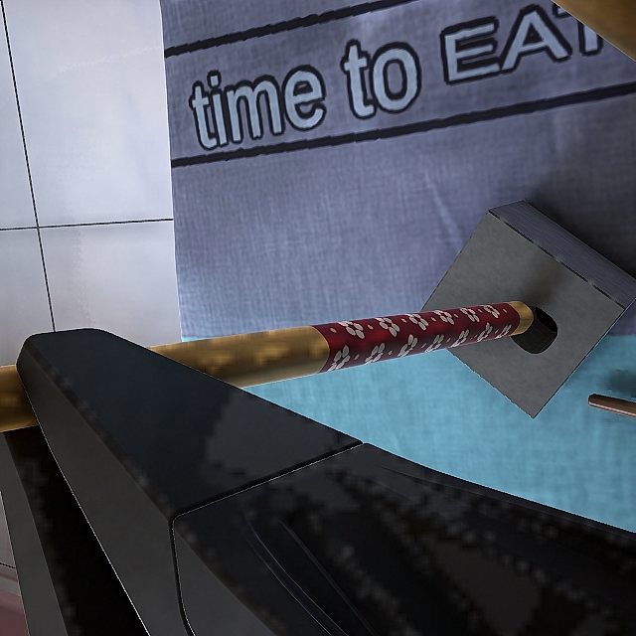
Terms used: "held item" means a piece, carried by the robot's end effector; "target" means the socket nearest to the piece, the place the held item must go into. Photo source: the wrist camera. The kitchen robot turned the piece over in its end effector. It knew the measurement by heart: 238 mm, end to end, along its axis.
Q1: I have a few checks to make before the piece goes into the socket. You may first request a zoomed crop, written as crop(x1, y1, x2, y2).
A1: crop(440, 230, 590, 380)
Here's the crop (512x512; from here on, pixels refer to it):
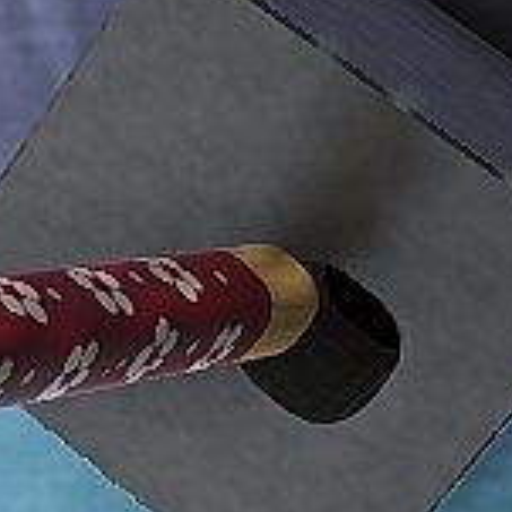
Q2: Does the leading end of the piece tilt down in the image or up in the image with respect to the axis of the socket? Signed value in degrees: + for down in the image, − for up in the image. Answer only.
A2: 7
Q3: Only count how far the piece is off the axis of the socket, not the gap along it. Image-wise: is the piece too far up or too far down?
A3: Too far up
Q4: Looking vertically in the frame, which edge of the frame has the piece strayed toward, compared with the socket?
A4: The top edge
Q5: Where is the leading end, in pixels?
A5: x=272, y=298
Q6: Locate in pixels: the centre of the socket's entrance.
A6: x=316, y=343
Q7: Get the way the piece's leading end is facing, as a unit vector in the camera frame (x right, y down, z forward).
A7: [0.63, -0.07, 0.77]
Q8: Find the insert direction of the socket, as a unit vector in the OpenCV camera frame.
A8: [0.52, -0.21, 0.83]
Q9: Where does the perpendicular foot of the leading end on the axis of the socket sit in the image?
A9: x=304, y=352
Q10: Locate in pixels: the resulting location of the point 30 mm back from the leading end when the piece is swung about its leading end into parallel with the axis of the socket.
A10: x=137, y=393
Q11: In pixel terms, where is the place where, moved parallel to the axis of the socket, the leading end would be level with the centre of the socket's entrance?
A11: x=284, y=290
